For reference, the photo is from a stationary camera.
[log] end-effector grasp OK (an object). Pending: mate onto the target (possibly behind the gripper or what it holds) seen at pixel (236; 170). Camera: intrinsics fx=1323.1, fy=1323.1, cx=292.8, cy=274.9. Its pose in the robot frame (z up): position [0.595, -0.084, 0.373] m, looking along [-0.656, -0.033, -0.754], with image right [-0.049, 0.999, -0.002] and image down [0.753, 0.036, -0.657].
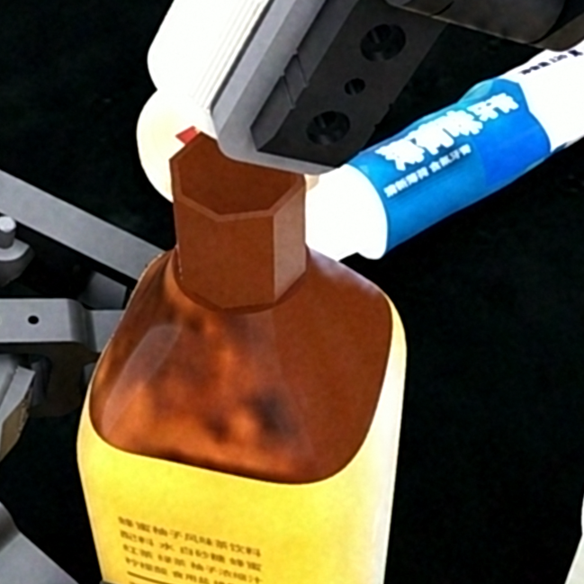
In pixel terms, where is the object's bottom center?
[230, 90]
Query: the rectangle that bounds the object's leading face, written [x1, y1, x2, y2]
[147, 30, 309, 153]
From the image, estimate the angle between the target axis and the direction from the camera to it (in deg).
46
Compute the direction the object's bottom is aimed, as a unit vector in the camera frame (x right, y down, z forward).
[-0.45, 0.65, 0.61]
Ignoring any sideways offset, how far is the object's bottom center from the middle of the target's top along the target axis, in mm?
10.7 mm
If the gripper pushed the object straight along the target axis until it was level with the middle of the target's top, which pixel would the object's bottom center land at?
[233, 138]
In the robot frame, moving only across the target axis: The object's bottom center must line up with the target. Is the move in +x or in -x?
+x
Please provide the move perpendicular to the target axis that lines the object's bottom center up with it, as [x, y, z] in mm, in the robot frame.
[7.7, 1.2, 0.0]
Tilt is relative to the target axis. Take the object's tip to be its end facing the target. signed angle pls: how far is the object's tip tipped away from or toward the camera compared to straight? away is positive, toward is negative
-4°
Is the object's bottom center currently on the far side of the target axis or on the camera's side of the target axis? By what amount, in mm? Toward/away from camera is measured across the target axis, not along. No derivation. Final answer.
7.8 mm to the far side
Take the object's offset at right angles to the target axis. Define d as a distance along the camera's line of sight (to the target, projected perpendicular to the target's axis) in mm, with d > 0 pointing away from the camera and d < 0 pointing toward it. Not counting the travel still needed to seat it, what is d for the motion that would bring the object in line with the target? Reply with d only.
-7.8
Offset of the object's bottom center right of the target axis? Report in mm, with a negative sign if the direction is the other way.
-0.3
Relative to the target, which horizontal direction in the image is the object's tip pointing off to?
Left
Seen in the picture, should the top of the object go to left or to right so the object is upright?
left
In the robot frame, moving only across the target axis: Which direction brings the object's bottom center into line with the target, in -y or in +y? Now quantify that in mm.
1.2 mm +y
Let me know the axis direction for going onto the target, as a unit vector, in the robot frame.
[0.00, 0.00, -1.00]
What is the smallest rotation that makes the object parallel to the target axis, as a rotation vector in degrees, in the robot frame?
[27, 7, 0]
